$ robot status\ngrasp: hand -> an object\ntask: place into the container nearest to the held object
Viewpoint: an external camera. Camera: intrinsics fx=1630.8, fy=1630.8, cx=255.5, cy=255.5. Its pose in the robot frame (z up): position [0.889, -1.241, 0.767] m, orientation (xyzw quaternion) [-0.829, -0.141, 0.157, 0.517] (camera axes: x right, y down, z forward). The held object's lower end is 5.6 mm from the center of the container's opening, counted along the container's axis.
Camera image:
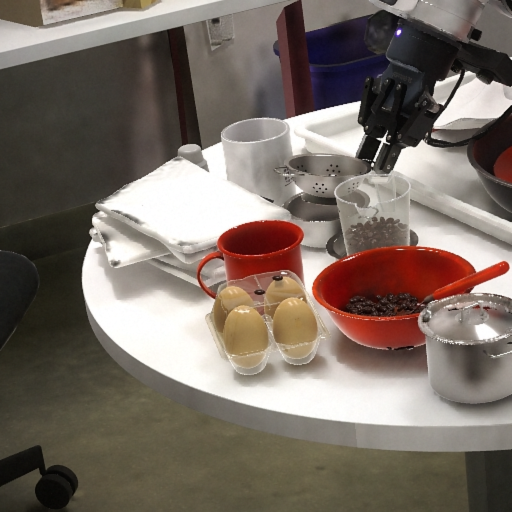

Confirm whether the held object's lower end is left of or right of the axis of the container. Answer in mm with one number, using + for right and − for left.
0

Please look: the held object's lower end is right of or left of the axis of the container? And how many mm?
0 mm

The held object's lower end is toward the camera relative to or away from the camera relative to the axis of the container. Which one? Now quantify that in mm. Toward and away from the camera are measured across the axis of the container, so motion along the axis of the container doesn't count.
Hard to tell from this view: probably between 2 mm toward and 10 mm away. I'd look again from closer, or from another side.

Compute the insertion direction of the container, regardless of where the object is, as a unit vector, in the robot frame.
[0.00, 0.00, -1.00]
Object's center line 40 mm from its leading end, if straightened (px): (322, 166)
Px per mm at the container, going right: 0.9
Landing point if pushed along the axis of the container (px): (325, 203)
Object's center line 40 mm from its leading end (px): (327, 165)

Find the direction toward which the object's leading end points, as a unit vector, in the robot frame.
[-0.10, -0.17, -0.98]
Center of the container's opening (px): (326, 203)
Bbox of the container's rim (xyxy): [286, 187, 365, 219]

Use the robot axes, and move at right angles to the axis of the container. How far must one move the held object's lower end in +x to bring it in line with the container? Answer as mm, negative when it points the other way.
1

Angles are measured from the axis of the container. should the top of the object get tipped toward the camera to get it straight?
yes

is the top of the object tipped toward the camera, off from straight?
no
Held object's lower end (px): (325, 198)

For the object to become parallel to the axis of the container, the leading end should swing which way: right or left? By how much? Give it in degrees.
Right, 9°
